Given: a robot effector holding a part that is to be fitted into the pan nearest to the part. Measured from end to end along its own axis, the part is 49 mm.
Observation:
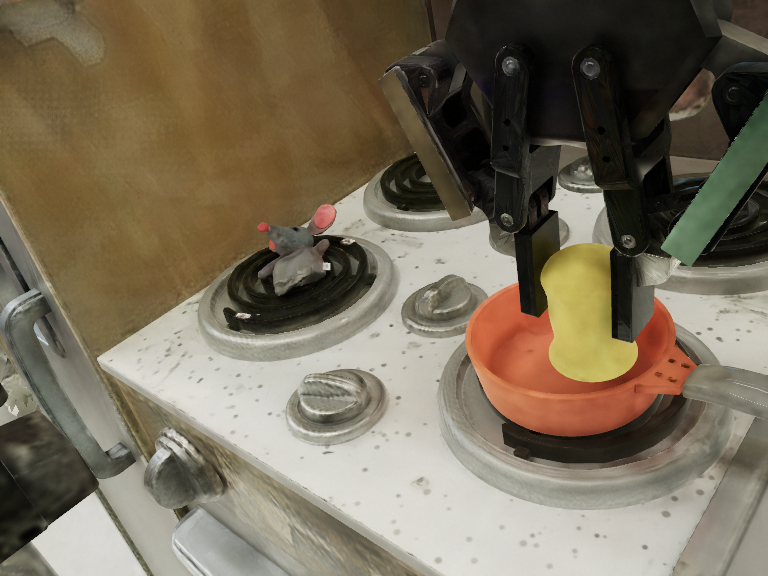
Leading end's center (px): [592, 352]
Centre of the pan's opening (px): [565, 329]
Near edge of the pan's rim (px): [568, 394]
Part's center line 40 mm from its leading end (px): [585, 273]
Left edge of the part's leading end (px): [548, 354]
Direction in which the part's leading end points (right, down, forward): [0.24, 0.78, 0.58]
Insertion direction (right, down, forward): [0.20, 0.83, 0.53]
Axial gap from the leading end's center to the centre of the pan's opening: 6.4 mm
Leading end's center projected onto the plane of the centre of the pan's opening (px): [593, 364]
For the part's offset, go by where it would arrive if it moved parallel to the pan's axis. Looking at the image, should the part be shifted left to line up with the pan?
Yes
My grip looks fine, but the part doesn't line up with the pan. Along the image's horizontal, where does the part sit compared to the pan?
To the right of it.
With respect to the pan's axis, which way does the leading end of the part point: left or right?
Right
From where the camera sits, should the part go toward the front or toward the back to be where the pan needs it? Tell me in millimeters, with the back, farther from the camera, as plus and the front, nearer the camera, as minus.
+24.2 mm
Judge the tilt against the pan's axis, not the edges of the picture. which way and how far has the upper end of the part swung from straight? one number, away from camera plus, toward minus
-4.5°
